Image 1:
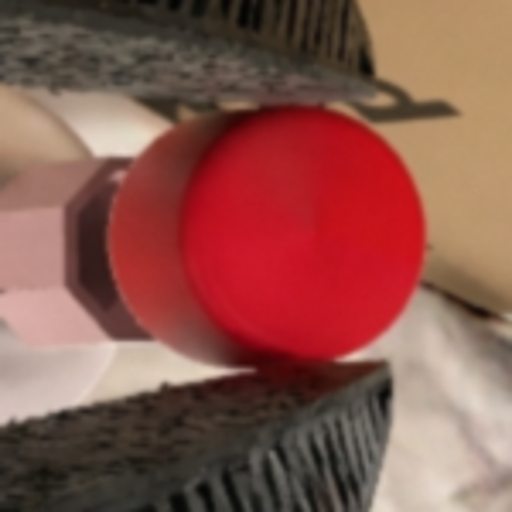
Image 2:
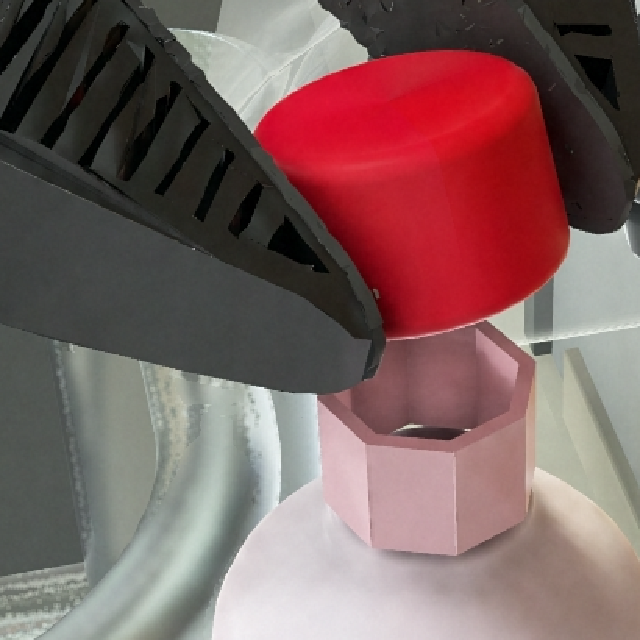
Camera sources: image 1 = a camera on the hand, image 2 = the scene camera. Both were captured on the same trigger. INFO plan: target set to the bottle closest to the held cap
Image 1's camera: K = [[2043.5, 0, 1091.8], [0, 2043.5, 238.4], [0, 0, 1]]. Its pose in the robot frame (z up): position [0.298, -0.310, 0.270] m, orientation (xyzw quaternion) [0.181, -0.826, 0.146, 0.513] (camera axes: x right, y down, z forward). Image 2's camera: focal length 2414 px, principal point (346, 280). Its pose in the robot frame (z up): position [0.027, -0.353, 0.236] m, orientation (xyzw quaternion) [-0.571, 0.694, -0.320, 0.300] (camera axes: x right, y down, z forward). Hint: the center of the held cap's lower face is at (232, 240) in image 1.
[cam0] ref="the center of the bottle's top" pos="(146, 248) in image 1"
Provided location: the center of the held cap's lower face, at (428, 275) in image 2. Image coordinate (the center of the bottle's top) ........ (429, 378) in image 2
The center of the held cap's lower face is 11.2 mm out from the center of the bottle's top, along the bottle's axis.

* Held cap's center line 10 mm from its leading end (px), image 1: (285, 236)
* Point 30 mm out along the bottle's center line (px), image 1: (382, 230)
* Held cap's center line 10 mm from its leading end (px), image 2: (402, 165)
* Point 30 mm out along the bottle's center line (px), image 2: (417, 81)
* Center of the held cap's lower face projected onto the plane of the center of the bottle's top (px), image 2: (432, 380)
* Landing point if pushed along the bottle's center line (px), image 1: (148, 247)
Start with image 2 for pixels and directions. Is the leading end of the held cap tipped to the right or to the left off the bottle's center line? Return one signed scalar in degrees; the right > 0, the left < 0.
+10
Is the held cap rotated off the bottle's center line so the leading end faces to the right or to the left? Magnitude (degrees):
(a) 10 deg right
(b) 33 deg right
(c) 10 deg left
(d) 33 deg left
a
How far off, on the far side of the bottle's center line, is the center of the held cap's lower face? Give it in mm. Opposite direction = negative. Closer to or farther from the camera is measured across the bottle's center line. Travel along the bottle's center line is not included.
-0.2
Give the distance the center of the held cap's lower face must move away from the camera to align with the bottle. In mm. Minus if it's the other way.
+0.2
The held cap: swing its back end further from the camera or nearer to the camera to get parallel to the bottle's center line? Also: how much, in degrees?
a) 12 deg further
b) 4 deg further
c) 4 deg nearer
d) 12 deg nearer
d
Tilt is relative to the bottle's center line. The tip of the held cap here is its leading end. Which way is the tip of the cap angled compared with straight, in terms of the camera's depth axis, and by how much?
Toward the camera, 12°
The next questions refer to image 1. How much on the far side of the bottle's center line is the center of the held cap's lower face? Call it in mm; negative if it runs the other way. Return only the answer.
+0.3
